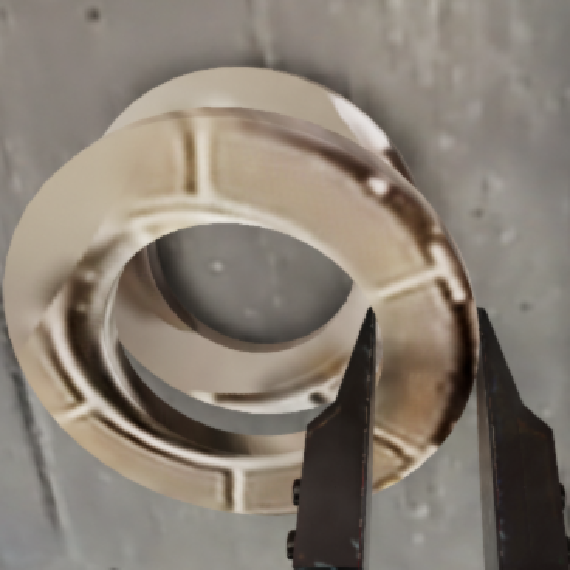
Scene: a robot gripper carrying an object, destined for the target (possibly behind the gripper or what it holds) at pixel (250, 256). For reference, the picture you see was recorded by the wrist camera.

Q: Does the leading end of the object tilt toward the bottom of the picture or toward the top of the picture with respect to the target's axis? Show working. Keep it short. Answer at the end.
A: Leading end at (249, 334)
10 mm back along its center line: (240, 359)
If it were straight, that would be at (237, 351)
The difference has a component of 7.8 px toward the bottom of the picture
At about 4.25 px/mm, that's 7.8 / 4.25 = 1.8 mm
Its rear end leans asin(1.8 / 10) = 10° that way, so its leading end points toward the top of the picture
Final answer: Up
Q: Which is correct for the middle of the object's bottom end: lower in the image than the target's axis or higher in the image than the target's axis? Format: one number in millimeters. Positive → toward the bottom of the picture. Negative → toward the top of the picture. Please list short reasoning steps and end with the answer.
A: Leading end at (249, 334), target at (250, 256)
Gap along the axis ≈ 44.5 mm
Pushed straight on, it lands at (292, 274)
Its miss has a component of 17.9 px toward the bottom of the picture
Scale that way ≈ 3.32 px/mm
Offset = 17.9 / 3.32 = 5.4 mm
Final answer: 5.4
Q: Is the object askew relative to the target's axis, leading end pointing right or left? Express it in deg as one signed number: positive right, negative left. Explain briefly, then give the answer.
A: Leading end at (249, 334)
10 mm back along its center line: (240, 359)
If it were straight, that would be at (237, 351)
The difference has a component of 2.6 px right
At about 4.54 px/mm, that's 2.6 / 4.54 = 0.6 mm
Its rear end leans asin(0.6 / 10) = 3° that way, so its leading end points left
Final answer: -3
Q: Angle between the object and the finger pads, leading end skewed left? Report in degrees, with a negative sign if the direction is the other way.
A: 0
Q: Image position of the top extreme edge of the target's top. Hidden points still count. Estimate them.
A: (236, 65)
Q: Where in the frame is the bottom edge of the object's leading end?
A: (271, 495)
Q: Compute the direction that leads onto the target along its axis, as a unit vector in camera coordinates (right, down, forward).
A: [0.09, -0.34, 0.94]
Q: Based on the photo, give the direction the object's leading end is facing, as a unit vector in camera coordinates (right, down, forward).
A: [0.03, -0.51, 0.86]
